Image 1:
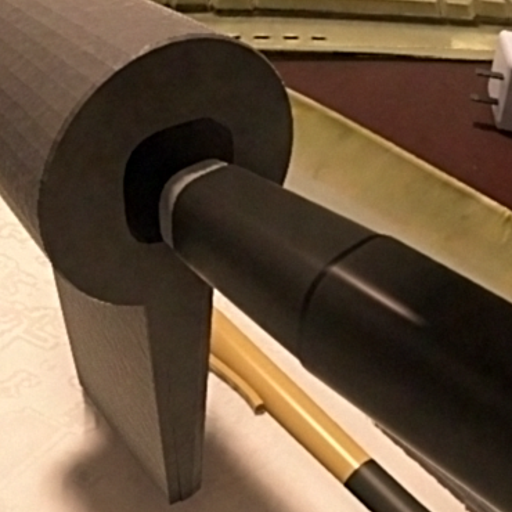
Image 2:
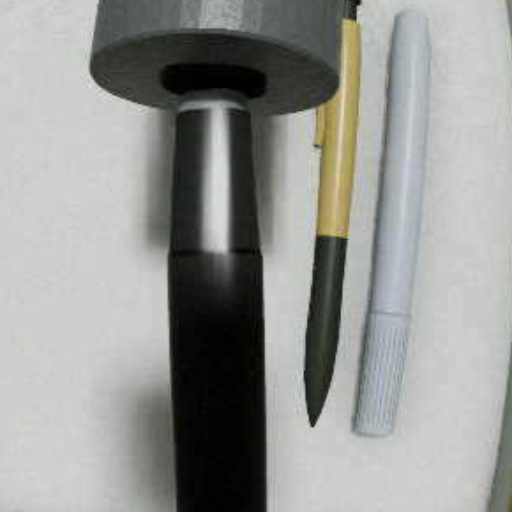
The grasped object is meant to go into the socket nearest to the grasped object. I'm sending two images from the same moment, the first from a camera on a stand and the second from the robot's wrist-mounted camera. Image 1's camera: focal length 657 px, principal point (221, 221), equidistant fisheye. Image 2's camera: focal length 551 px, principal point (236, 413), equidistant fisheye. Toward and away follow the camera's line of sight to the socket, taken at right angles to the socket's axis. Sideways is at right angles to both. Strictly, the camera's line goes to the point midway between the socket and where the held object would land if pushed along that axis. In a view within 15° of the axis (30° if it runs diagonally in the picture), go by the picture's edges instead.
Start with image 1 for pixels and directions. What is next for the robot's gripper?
Tilt the grasped object's tail end 4.8 degrees toward the bottom of the picture and 2.9 degrees toward the viewer, pivoting on its leading end. Shift the grasped object 1.0 mm toward the top of the picture and 1.3 mm toward the viewer. Then guide it straight in.
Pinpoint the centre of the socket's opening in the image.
(181, 181)
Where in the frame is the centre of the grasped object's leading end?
(191, 200)
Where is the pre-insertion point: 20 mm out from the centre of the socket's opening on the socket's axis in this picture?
(283, 263)
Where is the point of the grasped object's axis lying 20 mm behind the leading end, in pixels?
(309, 276)
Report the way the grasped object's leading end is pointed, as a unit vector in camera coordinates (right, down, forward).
[-0.66, -0.43, 0.61]
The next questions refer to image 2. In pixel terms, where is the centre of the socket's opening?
(213, 82)
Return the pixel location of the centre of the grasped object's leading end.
(212, 99)
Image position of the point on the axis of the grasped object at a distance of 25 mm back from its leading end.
(216, 252)
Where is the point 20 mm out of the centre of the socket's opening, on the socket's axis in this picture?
(203, 204)
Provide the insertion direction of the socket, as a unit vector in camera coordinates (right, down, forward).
[0.07, -0.97, -0.24]
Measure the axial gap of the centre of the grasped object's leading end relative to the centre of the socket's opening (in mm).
2.3
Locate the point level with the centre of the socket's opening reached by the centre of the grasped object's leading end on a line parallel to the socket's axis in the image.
(214, 86)
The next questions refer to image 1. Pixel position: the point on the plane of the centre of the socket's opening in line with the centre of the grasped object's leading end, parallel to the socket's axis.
(181, 192)
